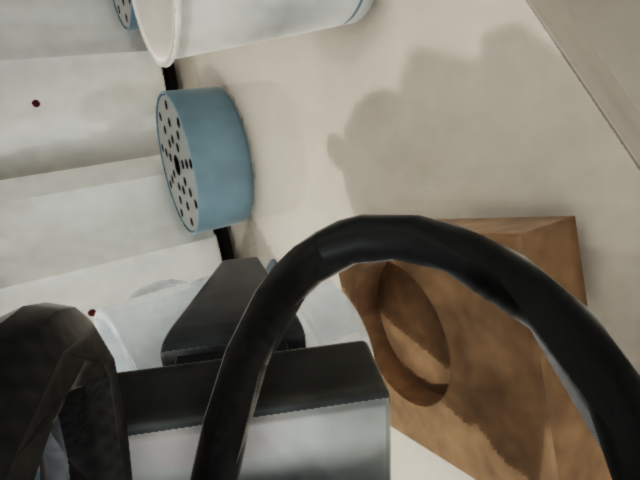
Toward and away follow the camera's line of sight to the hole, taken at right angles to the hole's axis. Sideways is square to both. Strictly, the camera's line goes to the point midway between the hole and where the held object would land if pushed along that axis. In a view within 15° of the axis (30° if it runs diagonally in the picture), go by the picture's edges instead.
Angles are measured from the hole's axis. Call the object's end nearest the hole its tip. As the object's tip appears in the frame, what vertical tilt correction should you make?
Tip tilted down
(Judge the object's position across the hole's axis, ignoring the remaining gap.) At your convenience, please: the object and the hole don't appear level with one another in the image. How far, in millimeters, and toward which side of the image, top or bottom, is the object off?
Toward the top, 7.5 mm
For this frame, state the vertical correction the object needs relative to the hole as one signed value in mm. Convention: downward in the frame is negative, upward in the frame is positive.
-7.5 mm
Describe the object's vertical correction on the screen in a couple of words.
Move it down
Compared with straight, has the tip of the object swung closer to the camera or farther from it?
farther
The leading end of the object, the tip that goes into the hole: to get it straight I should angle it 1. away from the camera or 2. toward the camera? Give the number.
2
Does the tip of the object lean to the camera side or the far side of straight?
It leans to the far side, by 6°.
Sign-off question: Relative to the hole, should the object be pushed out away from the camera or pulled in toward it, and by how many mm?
Out away from the camera, 8.0 mm
